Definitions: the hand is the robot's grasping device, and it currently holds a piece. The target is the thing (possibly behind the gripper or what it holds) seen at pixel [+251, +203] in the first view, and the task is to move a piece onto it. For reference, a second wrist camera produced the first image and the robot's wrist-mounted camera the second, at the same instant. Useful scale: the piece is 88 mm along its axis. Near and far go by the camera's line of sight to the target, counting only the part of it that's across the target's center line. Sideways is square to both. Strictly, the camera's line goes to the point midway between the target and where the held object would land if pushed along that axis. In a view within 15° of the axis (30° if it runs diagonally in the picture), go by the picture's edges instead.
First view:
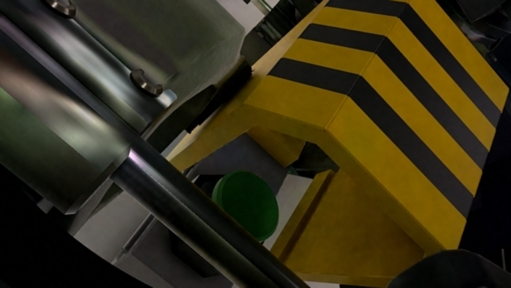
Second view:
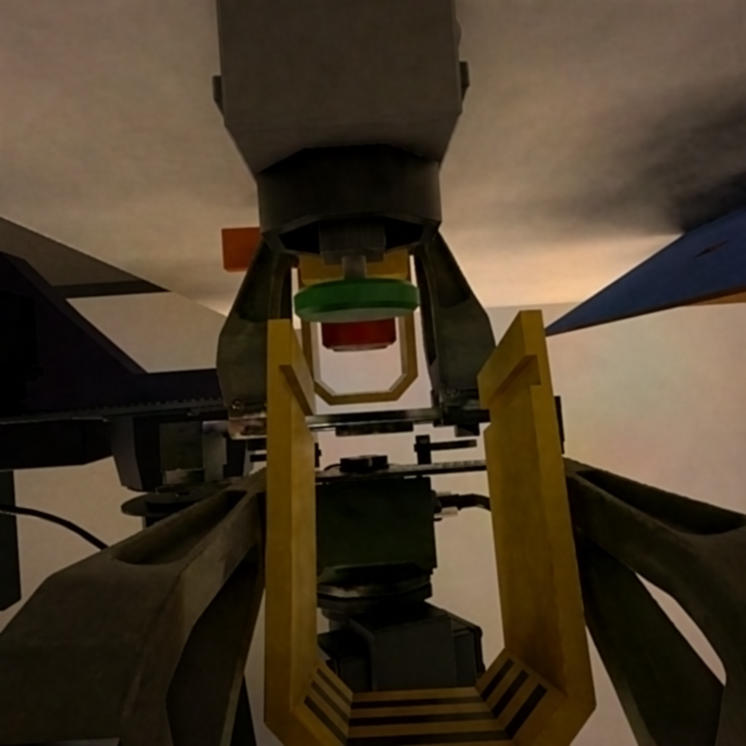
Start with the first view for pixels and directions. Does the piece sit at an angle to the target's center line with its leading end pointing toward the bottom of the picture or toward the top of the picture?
up
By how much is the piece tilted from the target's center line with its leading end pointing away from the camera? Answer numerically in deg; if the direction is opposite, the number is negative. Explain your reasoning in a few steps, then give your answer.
If it were straight, the piece would be seen about 43° from end-on
It's seen about 28° from end-on
Its back end leans 43 - 28 = 15° nearer to the camera, so its leading end points further from the camera
So: 15
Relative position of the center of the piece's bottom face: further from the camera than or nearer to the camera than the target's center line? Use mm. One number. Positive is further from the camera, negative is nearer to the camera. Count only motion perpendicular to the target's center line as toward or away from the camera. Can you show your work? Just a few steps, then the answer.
The first view: leading end at (246, 179), target at (251, 203)
The second view: leading end at (399, 351), target at (357, 315)
Let g be the gap along the axis, d the offset away from the first view's camera, and s the offset downward in the first view
s ≈ -9.4 mm
In the first view it looks 3.3 mm out along the axis: 0.66 g + 0.75 d + 0.03 s = 3.3
In the second view it looks 9.9 mm out along the axis: 0.99 g + 0.1 d - 0.04 s = 9.9
Solving: g = 10.0 mm, d = -4.0 mm
So: -4.0
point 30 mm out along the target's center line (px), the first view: (297, 175)
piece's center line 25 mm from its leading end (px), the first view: (278, 166)
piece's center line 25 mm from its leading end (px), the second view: (405, 449)
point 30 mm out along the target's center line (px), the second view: (365, 432)
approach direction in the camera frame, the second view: [-0.07, -1.00, 0.01]
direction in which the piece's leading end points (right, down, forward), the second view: [-0.04, -0.96, 0.29]
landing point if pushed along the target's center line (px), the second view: (396, 313)
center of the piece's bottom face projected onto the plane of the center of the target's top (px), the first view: (233, 188)
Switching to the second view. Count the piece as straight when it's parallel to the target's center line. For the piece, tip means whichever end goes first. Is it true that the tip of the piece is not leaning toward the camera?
Yes
